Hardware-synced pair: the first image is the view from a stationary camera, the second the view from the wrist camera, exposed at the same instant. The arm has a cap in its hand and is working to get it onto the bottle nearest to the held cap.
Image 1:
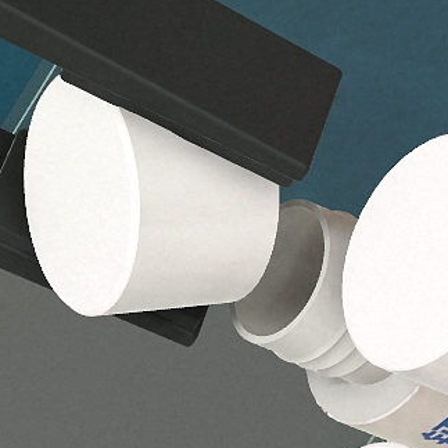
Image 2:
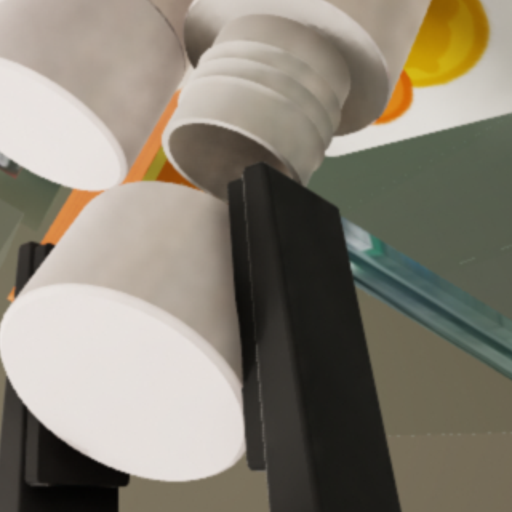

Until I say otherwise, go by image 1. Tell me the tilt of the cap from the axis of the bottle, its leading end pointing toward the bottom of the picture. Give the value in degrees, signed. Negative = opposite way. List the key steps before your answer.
Leading end at (219, 181)
20 mm back along its center line: (112, 190)
If it were straight, that would be at (125, 140)
The difference has a component of 50.6 px toward the bottom of the picture
At about 6.13 px/mm, that's 50.6 / 6.13 = 8.3 mm
Its back end leans asin(8.3 / 20) = 25° that way, so its leading end points toward the top of the picture
=> -25

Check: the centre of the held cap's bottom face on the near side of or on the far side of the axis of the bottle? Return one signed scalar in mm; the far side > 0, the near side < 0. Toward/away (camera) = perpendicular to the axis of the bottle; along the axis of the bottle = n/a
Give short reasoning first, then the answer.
Image 1: leading end at (219, 181), bottle at (278, 270)
Image 2: leading end at (177, 277), bottle at (230, 168)
Let g be the gap along the axis, d the offset away from image 1's camera, and s the offset downward in image 1
s ≈ -9.8 mm
In image 1 it looks 14.8 mm out along the axis: 0.82 g + 0.57 d + 0.01 s = 14.8
In image 2 it looks 0.4 mm across the axis (right is positive): 1.0 d - 0.1 s = 0.4
Solving: g = 18.6 mm, d = -0.6 mm
=> -0.6

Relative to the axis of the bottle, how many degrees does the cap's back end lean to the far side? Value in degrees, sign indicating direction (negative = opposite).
2

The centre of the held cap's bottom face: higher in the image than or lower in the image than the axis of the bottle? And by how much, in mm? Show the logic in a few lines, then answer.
Leading end at (219, 181), bottle at (278, 270)
Gap along the axis ≈ 18.5 mm
Pushed straight on, it lands at (303, 218)
Its miss has a component of 57.8 px toward the top of the picture
Scale that way ≈ 5.88 px/mm
Offset = 57.8 / 5.88 = 9.8 mm
=> Higher, 9.8 mm
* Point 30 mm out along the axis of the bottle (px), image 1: (140, 212)
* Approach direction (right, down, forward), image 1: [0.73, 0.33, 0.59]
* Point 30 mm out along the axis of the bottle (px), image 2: (153, 320)
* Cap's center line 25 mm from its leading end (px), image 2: (120, 386)
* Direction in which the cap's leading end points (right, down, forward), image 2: [0.37, -0.55, 0.75]
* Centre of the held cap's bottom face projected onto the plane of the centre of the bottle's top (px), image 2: (220, 192)
